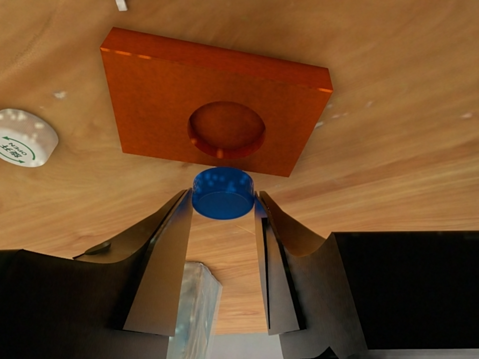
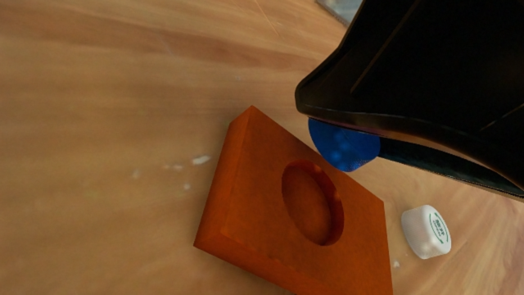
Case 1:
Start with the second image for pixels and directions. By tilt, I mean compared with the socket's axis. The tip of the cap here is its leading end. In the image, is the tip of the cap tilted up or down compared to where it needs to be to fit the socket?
down
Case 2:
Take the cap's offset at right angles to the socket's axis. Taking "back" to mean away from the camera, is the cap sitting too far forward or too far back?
too far back
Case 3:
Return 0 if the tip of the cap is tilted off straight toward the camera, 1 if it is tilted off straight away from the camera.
1
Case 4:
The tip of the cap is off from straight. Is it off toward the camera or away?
away
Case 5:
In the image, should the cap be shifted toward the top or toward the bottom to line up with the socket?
Toward the bottom
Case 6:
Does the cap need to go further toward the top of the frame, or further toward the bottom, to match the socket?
Further toward the bottom
